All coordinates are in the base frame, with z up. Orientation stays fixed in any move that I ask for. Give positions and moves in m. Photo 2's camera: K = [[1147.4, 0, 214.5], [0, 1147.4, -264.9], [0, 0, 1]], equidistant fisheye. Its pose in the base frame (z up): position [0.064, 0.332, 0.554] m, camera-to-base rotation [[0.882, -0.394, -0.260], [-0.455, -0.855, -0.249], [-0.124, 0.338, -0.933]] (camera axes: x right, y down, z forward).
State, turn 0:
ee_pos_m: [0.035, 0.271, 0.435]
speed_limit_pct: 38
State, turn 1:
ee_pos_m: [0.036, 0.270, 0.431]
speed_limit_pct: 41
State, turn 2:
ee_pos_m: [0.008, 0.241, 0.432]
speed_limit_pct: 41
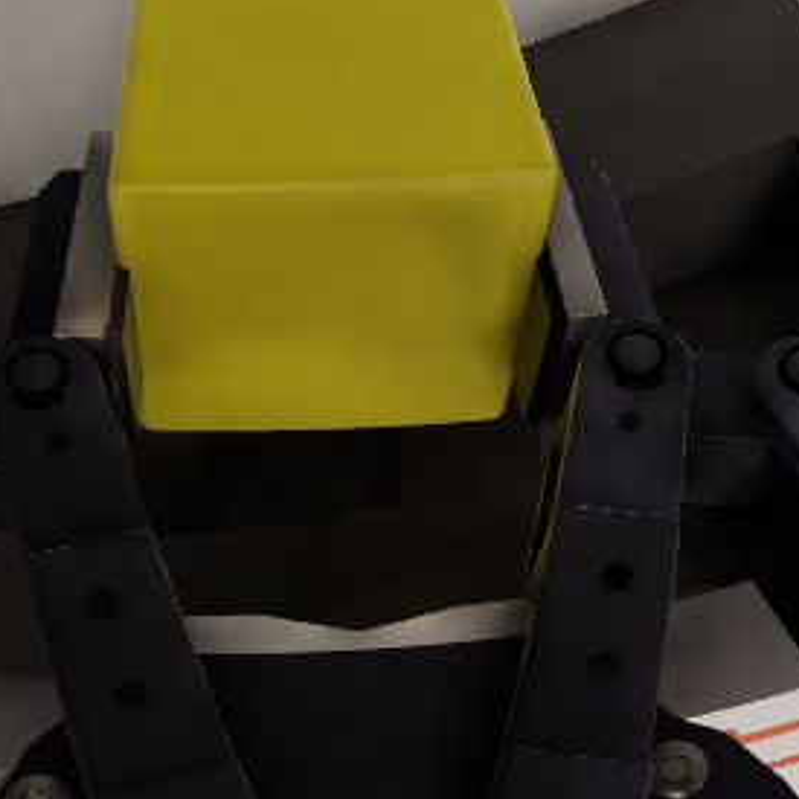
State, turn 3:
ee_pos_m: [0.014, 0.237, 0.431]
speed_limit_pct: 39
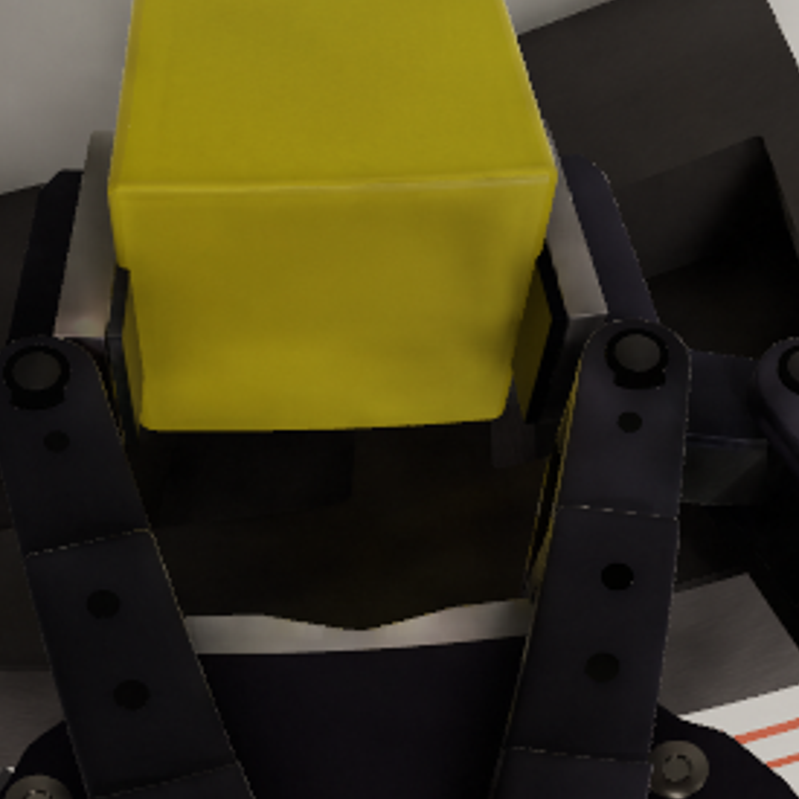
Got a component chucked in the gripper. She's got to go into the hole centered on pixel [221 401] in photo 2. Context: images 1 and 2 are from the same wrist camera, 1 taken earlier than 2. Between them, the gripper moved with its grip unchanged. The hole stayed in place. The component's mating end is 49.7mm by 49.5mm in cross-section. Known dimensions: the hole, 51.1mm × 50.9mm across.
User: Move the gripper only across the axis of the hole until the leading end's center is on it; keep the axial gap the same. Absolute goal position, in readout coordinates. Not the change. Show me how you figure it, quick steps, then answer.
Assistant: Now at [0.014, 0.237, 0.431]
Move by [-0.027, 0.000, -0.003]
x: 0.014 - 0.027 = -0.013
y: 0.237 + 0.000 = 0.237
z: 0.431 - 0.003 = 0.428
=> [-0.013, 0.237, 0.428]
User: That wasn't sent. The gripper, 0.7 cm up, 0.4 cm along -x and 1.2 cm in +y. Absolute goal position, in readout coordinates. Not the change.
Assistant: [0.010, 0.249, 0.438]
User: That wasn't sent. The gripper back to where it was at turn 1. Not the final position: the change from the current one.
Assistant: [0.022, 0.033, 0.000]
